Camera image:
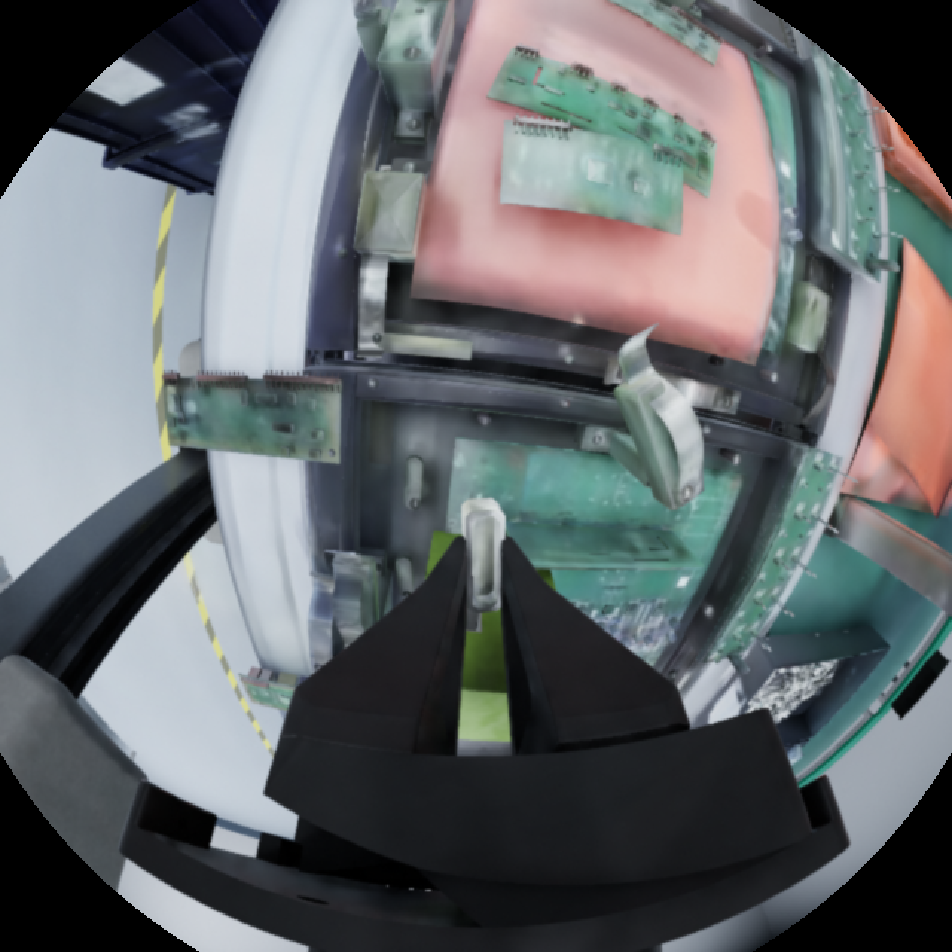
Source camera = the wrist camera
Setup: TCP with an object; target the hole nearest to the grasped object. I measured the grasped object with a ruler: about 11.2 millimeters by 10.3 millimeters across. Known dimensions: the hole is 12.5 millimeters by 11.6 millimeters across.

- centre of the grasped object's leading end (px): (482, 602)
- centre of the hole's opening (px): (463, 618)
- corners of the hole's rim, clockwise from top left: (448, 606), (480, 610), (480, 631), (446, 627)
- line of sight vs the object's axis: 52.3°
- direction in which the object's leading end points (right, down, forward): [0.01, 0.95, 0.32]
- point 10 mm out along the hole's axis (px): (466, 599)
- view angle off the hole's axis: 45.7°
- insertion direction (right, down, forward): [-0.13, 0.91, 0.39]
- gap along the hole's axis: 17.3 mm
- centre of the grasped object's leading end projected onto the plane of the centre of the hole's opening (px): (475, 637)
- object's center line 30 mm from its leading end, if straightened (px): (497, 526)
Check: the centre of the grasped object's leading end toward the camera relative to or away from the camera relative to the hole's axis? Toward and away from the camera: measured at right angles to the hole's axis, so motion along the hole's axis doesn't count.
toward
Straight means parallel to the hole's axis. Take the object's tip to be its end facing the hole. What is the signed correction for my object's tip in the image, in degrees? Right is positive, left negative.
-8.5°
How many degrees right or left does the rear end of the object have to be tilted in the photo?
8.5° right.
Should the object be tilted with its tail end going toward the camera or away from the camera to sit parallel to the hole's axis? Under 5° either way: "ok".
ok
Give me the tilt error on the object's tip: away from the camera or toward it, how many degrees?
Toward the camera, 3.5°
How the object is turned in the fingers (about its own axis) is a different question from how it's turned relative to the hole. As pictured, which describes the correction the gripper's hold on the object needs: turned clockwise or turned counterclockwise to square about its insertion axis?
It needs to be turned clockwise.
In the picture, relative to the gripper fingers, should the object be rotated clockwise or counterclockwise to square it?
It should be rotated clockwise.
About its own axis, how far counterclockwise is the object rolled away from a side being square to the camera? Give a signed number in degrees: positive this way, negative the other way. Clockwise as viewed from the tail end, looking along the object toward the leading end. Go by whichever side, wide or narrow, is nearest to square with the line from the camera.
9.7
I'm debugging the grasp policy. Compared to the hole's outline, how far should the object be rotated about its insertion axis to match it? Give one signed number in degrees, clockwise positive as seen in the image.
8.8°
